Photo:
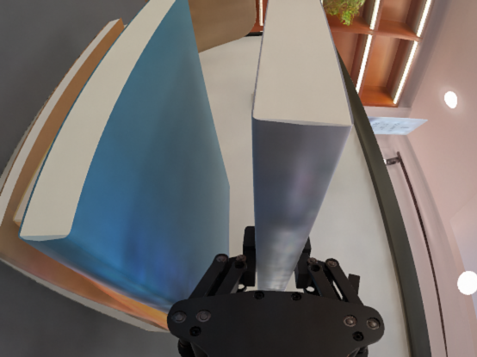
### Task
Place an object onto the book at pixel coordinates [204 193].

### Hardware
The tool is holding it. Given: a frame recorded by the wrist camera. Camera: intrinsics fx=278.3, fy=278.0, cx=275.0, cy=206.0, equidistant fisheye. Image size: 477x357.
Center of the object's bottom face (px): (263, 151)
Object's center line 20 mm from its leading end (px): (291, 153)
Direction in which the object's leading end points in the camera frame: [-1.00, -0.05, -0.03]
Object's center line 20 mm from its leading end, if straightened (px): (291, 149)
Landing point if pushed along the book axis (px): (203, 156)
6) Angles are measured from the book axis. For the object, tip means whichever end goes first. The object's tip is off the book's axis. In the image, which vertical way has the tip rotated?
Up
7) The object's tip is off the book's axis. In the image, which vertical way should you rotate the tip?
Down
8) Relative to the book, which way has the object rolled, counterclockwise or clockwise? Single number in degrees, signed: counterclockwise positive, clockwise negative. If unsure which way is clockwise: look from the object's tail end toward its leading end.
1.1
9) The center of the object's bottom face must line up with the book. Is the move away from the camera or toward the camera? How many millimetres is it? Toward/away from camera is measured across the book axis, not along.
Unclear from this view: probably between 12.0 mm toward and 1.0 mm away. I'd look again from closer, or from another side.
